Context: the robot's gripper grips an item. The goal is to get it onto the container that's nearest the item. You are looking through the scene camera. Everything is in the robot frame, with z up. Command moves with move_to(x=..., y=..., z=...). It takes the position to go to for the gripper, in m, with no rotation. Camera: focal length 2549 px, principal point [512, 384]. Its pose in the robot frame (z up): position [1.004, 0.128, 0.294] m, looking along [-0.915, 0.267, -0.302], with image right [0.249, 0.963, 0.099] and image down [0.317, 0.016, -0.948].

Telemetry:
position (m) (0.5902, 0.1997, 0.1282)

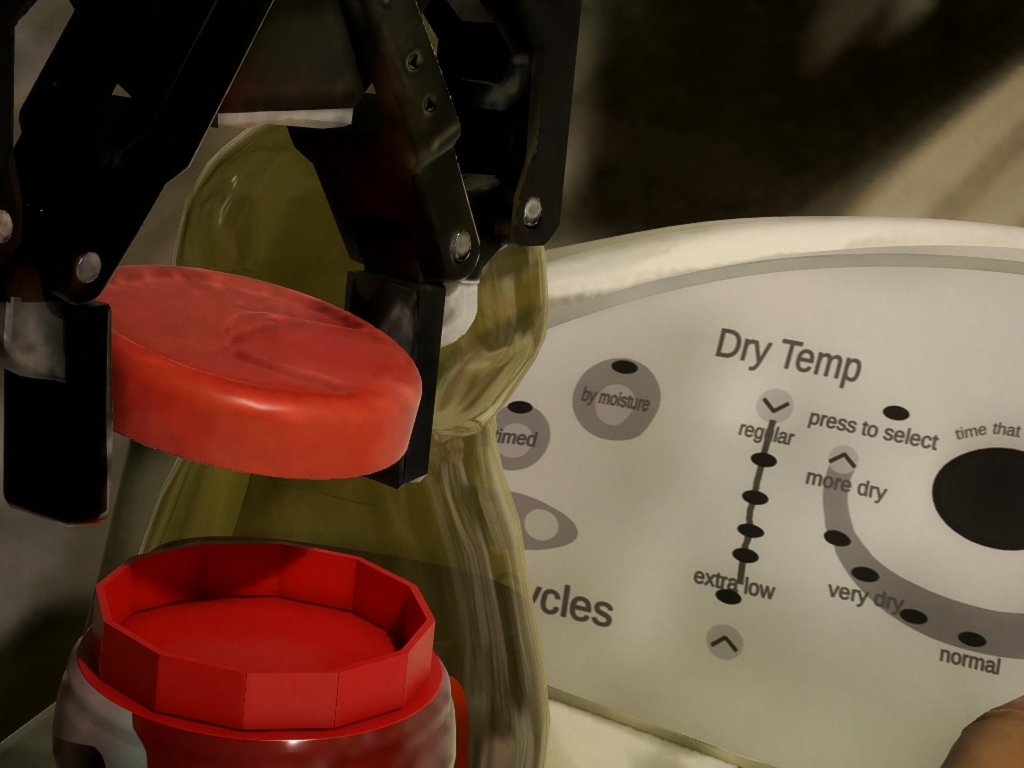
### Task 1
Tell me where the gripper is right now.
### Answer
(0.5902, 0.1997, 0.1282)
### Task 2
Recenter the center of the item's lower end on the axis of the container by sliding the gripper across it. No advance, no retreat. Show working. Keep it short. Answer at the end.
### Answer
Now at (0.5902, 0.1997, 0.1282)
Move by (0.0175, 0.0063, 0.0000)
x: 0.5902 + 0.0175 = 0.6077
y: 0.1997 + 0.0063 = 0.2060
z: 0.1282 + 0.0000 = 0.1282
Final answer: move_to(x=0.6077, y=0.2060, z=0.1282)
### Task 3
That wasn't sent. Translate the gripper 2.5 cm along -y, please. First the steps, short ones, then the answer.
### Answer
Now at (0.5902, 0.1997, 0.1282)
Move by (0.0000, -0.0250, 0.0000)
x: 0.5902 + 0.0000 = 0.5902
y: 0.1997 - 0.0250 = 0.1747
z: 0.1282 + 0.0000 = 0.1282
Final answer: move_to(x=0.5902, y=0.1747, z=0.1282)
